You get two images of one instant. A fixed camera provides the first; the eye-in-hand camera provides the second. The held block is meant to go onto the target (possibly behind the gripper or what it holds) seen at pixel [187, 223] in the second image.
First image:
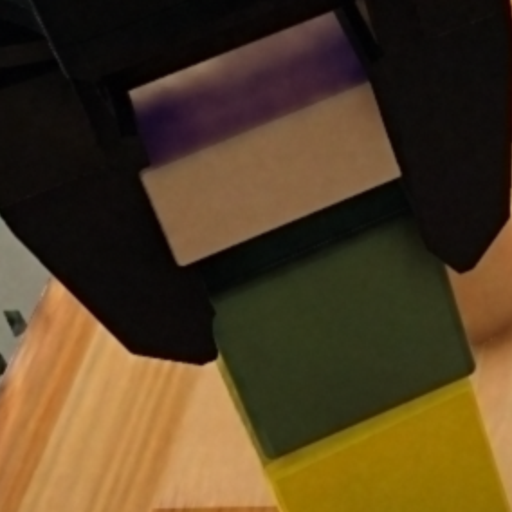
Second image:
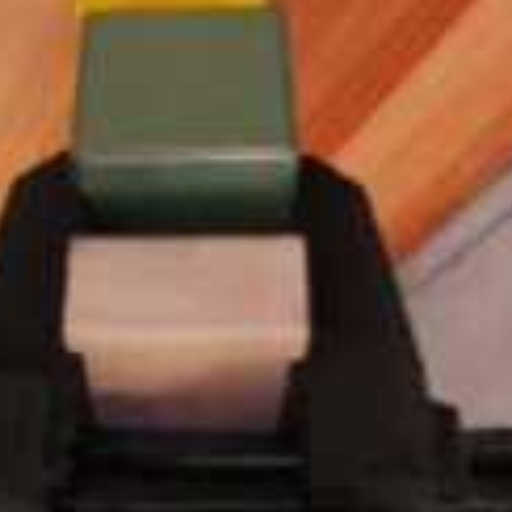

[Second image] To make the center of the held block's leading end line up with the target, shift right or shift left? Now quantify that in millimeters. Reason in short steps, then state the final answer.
Leading end at [189, 293], target at [187, 223]
Gap along the axis ≈ 8.5 mm
Pushed straight on, it lands at [189, 243]
Its miss has a component of 2.1 px right
Scale that way ≈ 7.1 px/mm
Offset = 2.1 / 7.1 = 0.3 mm
Final answer: 0.3 mm left
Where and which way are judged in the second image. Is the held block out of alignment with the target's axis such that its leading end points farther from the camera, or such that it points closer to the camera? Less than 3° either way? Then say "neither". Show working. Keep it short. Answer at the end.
If it were straight, the held block would be seen about 57° from end-on
It's seen about 59° from end-on
Its rear end leans 59 - 57 = 2° farther from the camera, so its leading end points closer to the camera
Final answer: neither
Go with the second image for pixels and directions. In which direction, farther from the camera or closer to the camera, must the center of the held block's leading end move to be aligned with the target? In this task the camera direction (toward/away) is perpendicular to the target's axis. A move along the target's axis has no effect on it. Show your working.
The second image: leading end at [189, 293], target at [187, 223]
The first image: leading end at [270, 153], target at [280, 187]
Let g be the gap along the axis, d the offset away from the second image's camera, and s the offset to the right in the second image
s ≈ 0.3 mm
In the second image it looks 9.6 mm out along the axis: 0.8 g + 0.6 d = 9.6
In the first image it looks 4.2 mm out along the axis: 0.82 g - 0.58 d + 0.01 s = 4.2
Solving: g = 8.5 mm, d = 4.7 mm
Final answer: Closer
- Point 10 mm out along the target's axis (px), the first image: [256, 124]
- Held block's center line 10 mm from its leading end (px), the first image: [245, 88]
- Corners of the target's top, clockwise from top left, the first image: [146, 173], [355, 86], [428, 202], [195, 301]
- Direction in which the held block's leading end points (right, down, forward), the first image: [0.28, 0.75, 0.59]
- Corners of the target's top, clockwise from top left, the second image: [66, 157], [301, 152], [291, 280], [92, 282]
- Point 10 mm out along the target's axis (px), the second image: [187, 283]
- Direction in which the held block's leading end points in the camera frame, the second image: [0.06, -0.79, 0.60]
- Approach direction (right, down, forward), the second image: [0.06, -0.78, 0.62]
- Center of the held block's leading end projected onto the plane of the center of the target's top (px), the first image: [290, 206]
